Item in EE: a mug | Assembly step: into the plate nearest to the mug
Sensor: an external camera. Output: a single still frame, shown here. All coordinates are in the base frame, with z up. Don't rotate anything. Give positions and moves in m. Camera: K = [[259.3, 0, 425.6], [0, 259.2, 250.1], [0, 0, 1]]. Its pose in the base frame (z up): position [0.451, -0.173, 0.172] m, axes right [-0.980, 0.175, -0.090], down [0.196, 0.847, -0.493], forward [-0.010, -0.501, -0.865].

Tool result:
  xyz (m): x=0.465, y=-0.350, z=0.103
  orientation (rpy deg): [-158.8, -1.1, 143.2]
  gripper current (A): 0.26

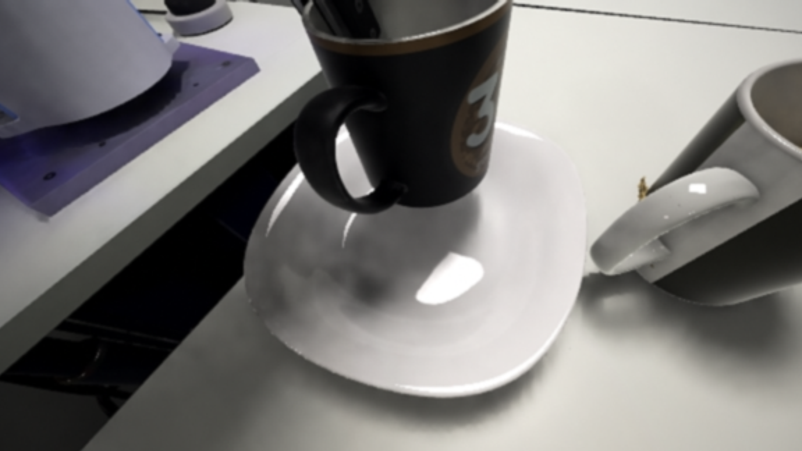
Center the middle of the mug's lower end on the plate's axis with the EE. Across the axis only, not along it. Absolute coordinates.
x=0.476, y=-0.315, z=0.103
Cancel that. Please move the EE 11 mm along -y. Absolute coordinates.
x=0.465, y=-0.361, z=0.103
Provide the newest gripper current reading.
0.26 A
